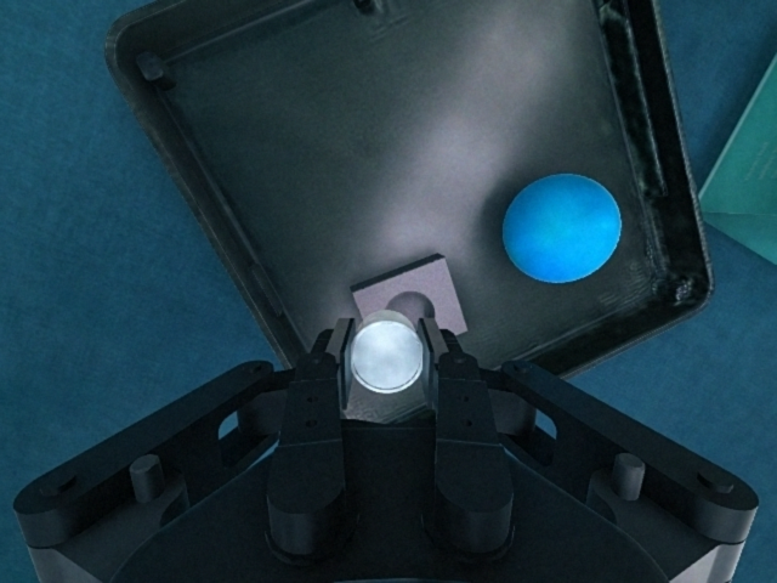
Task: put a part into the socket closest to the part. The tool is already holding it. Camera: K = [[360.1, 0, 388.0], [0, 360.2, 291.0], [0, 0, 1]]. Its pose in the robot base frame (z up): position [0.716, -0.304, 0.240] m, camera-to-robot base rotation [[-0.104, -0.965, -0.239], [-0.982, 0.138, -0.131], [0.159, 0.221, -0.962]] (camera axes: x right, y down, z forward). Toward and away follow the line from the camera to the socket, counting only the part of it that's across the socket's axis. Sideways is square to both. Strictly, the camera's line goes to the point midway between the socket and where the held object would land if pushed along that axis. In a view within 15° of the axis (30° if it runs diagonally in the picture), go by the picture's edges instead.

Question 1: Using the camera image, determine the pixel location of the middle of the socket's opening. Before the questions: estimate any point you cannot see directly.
(409,316)
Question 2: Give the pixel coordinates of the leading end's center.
(386,339)
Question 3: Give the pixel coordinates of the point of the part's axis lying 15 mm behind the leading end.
(386,350)
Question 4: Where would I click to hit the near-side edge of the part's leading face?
(370,313)
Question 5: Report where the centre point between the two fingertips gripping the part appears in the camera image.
(386,344)
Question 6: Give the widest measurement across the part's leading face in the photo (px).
61
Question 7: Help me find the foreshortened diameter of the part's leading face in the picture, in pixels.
58
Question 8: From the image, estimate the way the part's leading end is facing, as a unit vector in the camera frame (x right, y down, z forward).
[-0.02, -0.18, 0.98]
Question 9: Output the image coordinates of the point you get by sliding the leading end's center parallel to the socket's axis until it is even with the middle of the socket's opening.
(370,303)
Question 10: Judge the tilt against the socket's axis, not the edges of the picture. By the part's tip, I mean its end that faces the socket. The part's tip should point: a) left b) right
a
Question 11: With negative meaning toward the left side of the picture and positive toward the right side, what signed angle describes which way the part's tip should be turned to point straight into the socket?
-5.6°
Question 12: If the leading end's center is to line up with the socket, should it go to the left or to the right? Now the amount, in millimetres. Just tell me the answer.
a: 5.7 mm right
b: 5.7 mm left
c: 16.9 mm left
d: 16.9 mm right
d
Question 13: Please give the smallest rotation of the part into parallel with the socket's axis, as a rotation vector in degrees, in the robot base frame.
[8, -4, 0]
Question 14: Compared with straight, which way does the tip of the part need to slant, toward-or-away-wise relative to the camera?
Toward the camera
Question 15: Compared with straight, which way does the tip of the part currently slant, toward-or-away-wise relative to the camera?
Away from the camera
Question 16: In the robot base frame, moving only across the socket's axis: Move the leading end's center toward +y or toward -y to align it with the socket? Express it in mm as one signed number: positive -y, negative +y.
+24.2
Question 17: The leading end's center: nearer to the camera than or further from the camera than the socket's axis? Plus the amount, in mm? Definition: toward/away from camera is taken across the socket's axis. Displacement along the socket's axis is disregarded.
21.7 mm nearer
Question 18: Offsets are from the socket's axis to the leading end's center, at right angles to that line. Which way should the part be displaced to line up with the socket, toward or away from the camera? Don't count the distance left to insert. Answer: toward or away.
away
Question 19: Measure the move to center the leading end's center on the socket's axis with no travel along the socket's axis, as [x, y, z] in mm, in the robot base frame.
[-13.0, -24.2, 0.0]
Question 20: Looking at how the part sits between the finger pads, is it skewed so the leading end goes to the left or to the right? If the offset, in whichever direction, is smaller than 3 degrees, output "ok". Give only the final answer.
ok
